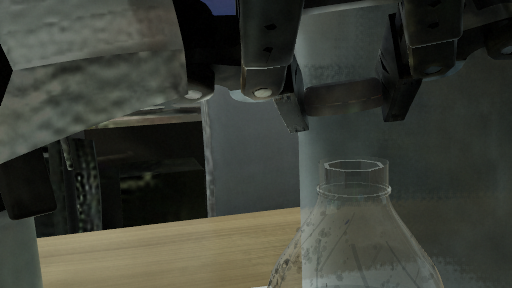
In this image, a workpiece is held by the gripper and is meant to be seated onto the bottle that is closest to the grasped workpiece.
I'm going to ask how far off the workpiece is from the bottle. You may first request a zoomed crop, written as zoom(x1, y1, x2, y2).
zoom(270, 60, 420, 210)
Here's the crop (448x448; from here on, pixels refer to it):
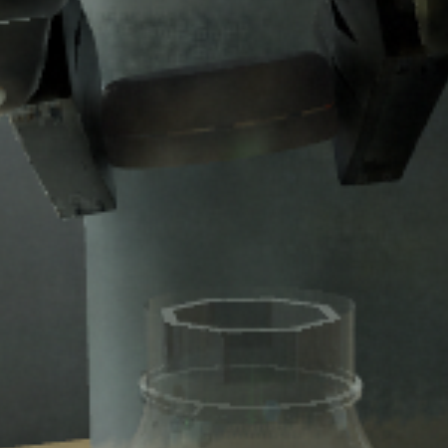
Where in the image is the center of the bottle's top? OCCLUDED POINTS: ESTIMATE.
(248, 313)
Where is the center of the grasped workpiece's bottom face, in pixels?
(222, 149)
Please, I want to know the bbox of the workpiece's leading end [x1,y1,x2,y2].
[108, 130, 339, 169]
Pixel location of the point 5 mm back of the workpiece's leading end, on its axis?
(216, 106)
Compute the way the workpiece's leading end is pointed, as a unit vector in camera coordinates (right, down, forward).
[0.15, 0.98, 0.14]
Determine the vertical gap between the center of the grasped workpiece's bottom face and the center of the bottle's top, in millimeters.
19.1 mm
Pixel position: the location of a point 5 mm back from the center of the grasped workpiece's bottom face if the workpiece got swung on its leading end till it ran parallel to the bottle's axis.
(221, 106)
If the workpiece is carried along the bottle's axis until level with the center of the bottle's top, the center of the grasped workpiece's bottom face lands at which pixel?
(224, 312)
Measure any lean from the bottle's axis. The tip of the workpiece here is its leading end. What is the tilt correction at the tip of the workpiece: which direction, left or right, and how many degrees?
Left, 7°
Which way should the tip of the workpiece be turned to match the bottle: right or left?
Left
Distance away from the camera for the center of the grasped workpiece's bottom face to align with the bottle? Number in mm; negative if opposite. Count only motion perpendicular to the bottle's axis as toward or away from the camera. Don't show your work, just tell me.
-1.0
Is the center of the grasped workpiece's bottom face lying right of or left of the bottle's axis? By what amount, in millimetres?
Left, 2.8 mm
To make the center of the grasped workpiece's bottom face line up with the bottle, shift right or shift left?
Right
